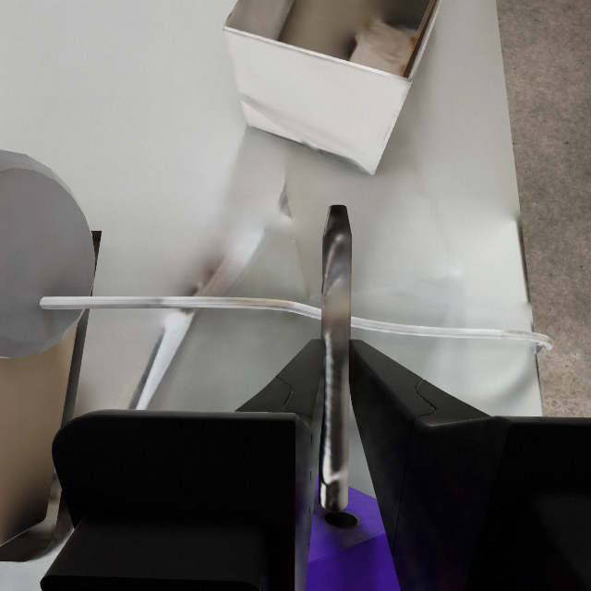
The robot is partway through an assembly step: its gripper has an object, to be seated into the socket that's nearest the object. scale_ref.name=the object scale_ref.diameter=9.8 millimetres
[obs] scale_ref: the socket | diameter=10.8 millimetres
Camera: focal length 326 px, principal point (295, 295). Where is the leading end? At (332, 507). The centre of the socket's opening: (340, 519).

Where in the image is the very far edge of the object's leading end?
(333, 499)

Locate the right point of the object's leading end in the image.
(346, 508)

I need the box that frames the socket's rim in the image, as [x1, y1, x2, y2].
[324, 511, 357, 527]

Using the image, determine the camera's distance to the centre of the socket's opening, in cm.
13.1 cm

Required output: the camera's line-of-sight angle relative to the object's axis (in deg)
58°

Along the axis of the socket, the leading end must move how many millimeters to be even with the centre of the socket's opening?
3.0 mm

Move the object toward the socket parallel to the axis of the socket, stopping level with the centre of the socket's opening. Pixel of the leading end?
(332, 517)

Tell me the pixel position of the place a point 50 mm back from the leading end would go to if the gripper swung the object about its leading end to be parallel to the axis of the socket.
(335, 355)

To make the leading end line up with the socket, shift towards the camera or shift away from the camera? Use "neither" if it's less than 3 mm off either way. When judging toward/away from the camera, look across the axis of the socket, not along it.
neither

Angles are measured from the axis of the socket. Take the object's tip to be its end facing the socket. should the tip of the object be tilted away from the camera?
no

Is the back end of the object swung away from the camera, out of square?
No
